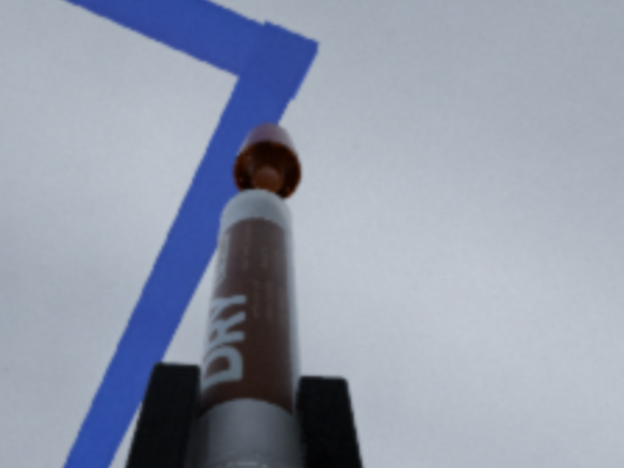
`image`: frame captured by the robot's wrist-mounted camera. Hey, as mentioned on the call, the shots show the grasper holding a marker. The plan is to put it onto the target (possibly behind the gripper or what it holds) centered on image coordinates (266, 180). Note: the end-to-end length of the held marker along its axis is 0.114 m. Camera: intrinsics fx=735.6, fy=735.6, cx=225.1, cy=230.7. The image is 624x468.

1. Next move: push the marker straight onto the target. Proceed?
No. Move the marker 2 mm right and 3 mm towards the camera. Then slide it straight on.

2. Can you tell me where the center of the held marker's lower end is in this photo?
(256, 221)

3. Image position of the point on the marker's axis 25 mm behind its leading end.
(254, 268)

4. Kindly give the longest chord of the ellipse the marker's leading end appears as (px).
71

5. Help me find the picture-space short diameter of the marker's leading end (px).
65

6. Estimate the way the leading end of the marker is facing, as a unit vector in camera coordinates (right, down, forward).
[0.05, -0.42, 0.90]

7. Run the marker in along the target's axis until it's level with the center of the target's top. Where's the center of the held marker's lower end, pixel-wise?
(259, 191)
